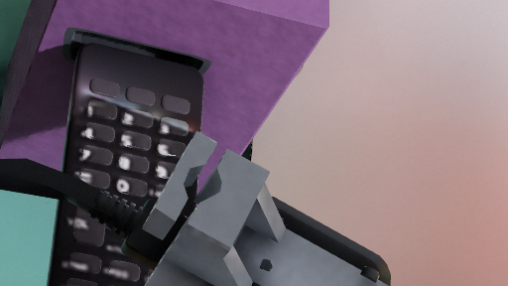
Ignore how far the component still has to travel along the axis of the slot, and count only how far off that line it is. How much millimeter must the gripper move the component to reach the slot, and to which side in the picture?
1.7 mm to the left
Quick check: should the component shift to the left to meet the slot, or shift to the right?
It should shift to the left.
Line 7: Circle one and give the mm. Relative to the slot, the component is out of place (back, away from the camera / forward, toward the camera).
Back, away from the camera, 3.2 mm
